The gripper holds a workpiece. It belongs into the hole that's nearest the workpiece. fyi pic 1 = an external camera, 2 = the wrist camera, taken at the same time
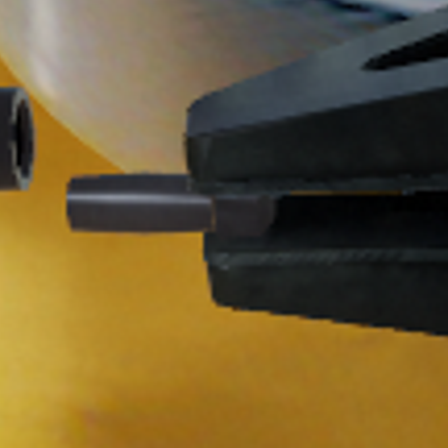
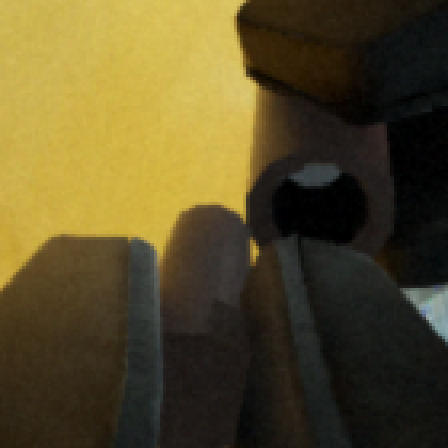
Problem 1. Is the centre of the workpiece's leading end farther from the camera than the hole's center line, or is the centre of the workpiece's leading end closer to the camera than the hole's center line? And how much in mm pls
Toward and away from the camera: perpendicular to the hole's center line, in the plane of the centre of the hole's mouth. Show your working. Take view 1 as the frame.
View 1: leading end at (73, 204), hole at (23, 138)
View 2: leading end at (210, 240), hole at (318, 214)
Let g be the gap along the axis, d the offset away from view 1's camera, and s the offset downward in view 1
s ≈ 5.4 mm
In view 1 it looks 3.9 mm out along the axis: 0.97 g + 0.23 d = 3.9
In view 2 it looks 1.4 mm out along the axis: 0.46 g + 0.8 d - 0.39 s = 1.4
Solving: g = 3.5 mm, d = 2.4 mm
Answer: 2.4 mm farther

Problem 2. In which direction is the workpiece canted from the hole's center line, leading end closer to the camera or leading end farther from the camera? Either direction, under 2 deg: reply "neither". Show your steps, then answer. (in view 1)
If it were straight, the workpiece would be seen about 77° from end-on
It's seen about 74° from end-on
Its back end leans 77 - 74 = 3° closer to the camera, so its leading end points farther from the camera
Answer: farther

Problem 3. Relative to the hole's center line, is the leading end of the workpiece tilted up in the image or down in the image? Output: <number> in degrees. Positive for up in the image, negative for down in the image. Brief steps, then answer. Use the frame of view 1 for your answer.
Leading end at (73, 204)
10 mm back along its center line: (193, 203)
If it were straight, that would be at (195, 201)
The difference has a component of 1.9 px down in the image
At about 12.4 px/mm, that's 1.9 / 12.4 = 0.2 mm
Its back end leans asin(0.2 / 10) = 1° that way, so its leading end points up in the image
Answer: +1
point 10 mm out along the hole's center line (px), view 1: (144, 135)
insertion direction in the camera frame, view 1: [-0.96, 0.03, 0.29]
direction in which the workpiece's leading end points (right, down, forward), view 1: [-0.94, 0.01, 0.35]
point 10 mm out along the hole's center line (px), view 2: (319, 307)
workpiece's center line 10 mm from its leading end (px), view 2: (197, 329)
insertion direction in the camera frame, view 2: [0.13, -0.49, 0.86]
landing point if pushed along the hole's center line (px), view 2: (214, 211)
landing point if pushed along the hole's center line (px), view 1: (32, 205)

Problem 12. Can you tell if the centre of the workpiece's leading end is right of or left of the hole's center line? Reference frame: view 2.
left

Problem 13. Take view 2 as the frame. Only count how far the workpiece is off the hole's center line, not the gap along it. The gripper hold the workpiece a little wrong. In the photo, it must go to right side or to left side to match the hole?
Right side
